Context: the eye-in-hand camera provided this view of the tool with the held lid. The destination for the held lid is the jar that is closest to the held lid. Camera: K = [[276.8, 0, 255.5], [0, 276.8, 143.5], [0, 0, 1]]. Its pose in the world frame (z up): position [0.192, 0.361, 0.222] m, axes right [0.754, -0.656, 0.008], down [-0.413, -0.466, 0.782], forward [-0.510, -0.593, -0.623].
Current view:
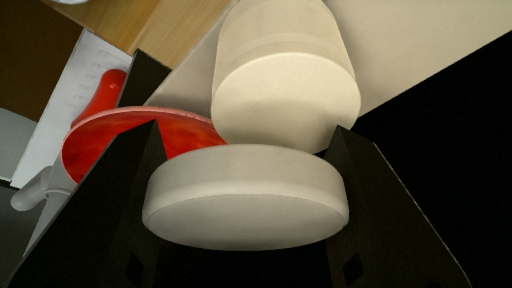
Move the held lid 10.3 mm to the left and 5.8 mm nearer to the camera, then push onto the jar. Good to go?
No. That move goes the wrong way. Tilt the held lid's back end 6° nearer to the camera, pivoting on its leading end. Move the held lid 10.3 mm to the right and 5.8 mm nearer to the camera. Then guide it straight on.
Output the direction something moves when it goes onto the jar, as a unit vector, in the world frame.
[0.00, 0.00, -1.00]
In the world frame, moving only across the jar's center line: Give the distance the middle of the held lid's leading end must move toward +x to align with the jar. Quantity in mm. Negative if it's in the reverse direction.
11.7
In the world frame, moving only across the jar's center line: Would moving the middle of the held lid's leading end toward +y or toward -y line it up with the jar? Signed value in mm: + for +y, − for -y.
-1.8
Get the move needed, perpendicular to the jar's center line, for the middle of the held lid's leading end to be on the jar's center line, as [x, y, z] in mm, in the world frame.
[11.7, -1.8, 0.0]
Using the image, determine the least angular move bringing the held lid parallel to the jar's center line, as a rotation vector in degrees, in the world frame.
[-5, 3, 0]
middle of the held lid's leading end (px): [246, 193]
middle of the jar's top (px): [284, 118]
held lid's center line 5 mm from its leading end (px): [246, 213]
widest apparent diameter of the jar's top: 151 px
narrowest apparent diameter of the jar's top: 106 px
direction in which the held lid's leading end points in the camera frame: [-0.02, -0.84, 0.54]
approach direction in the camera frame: [-0.01, -0.78, 0.62]
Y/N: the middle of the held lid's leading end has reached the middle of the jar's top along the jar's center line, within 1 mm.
no
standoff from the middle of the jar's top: 19.0 mm
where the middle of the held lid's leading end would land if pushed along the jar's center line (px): [247, 133]
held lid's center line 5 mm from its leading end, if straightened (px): [246, 213]
